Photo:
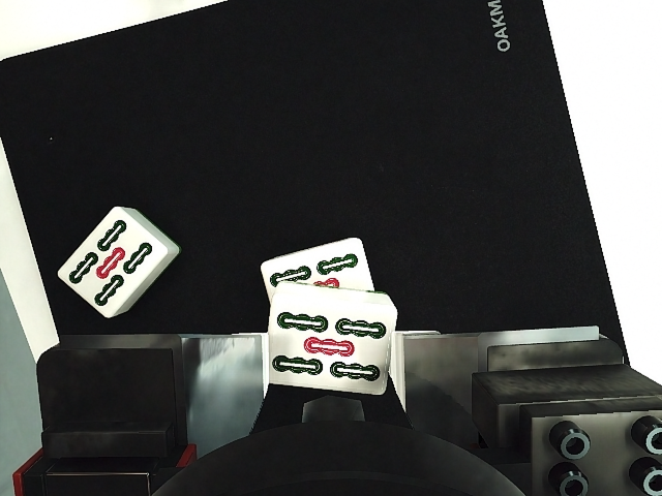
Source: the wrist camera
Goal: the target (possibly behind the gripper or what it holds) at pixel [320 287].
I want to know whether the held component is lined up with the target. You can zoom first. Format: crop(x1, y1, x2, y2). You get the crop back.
crop(170, 160, 450, 440)
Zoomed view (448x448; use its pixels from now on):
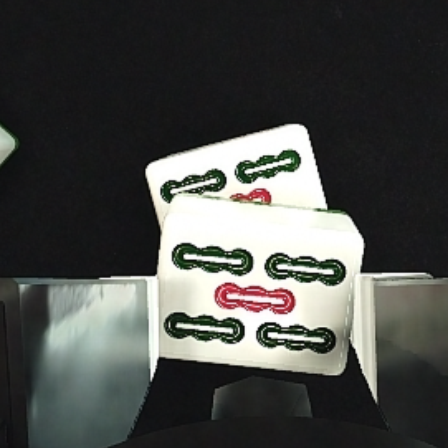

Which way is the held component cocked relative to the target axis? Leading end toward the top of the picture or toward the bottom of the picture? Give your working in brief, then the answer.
Leading end at [254, 265]
20 mm back along its center line: [256, 295]
If it were straight, that would be at [254, 284]
The difference has a component of 11.3 px toward the bottom of the picture
At about 4.54 px/mm, that's 11.3 / 4.54 = 2.5 mm
Its tail end leans asin(2.5 / 20) = 7° that way, so its leading end points toward the top of the picture
Answer: up

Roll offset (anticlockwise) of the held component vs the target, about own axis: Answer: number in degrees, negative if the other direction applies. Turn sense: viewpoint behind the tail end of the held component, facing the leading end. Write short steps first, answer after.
Across its leading end, its midline runs from [165, 255] to [342, 275]
Matched to the target, that would run from [168, 285] to [340, 244]
So it's rolled about 20° clockwise
Answer: -20

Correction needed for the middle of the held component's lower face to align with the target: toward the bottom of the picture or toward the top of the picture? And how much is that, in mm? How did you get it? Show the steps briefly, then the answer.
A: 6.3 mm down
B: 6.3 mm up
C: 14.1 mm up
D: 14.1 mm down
Leading end at [254, 265], target at [240, 204]
Gap along the axis ≈ 9.3 mm
Pushed straight on, it lands at [254, 257]
Its miss has a component of 53.6 px toward the bottom of the picture
Scale that way ≈ 3.81 px/mm
Offset = 53.6 / 3.81 = 14.1 mm
Answer: C

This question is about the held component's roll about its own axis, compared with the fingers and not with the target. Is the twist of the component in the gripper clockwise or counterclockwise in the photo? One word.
clockwise

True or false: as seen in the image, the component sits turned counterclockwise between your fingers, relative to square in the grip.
False

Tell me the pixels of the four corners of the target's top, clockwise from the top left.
[144, 162], [306, 123], [335, 245], [174, 284]

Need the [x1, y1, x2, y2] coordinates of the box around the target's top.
[144, 123, 335, 284]
